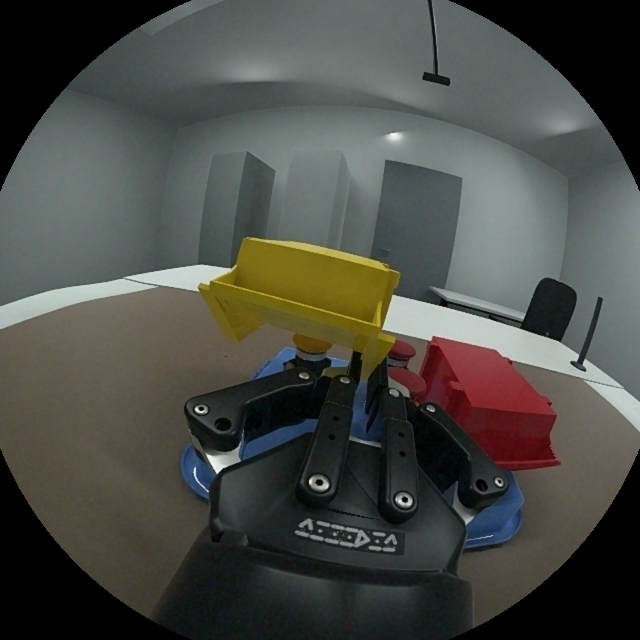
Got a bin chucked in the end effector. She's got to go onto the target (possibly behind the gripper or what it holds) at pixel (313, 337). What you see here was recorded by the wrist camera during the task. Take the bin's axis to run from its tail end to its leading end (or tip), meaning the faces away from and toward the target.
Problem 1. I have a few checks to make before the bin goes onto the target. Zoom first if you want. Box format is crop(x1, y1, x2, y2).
crop(170, 230, 380, 440)
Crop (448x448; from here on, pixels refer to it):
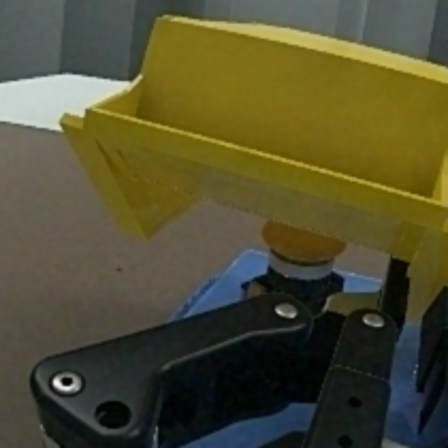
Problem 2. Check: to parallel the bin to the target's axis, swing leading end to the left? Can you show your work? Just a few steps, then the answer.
Leading end at x=307, y=212
50 mm back along its center line: x=332, y=106
If it were straight, that would be at x=324, y=104
The difference has a component of 8.1 px to the right
At about 2.32 px/mm, that's 8.1 / 2.32 = 3.5 mm
Its tail end leans asin(3.5 / 50) = 4° that way, so its leading end points to the left
Answer: No
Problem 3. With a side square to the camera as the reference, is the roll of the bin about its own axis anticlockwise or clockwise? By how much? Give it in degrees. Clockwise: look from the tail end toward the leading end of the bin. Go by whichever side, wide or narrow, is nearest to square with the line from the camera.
Clockwise, 8°
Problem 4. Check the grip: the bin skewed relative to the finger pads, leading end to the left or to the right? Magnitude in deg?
0°
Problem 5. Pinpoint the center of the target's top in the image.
x=305, y=228
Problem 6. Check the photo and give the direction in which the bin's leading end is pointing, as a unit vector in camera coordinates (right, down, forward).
[-0.22, 0.92, 0.32]
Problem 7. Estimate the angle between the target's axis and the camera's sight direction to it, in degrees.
68°
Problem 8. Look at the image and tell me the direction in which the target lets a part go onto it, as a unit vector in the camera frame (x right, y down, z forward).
[-0.15, 0.94, 0.31]
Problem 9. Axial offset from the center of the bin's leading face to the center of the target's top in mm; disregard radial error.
5.5 mm
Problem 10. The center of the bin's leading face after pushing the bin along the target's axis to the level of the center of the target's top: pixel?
x=306, y=223
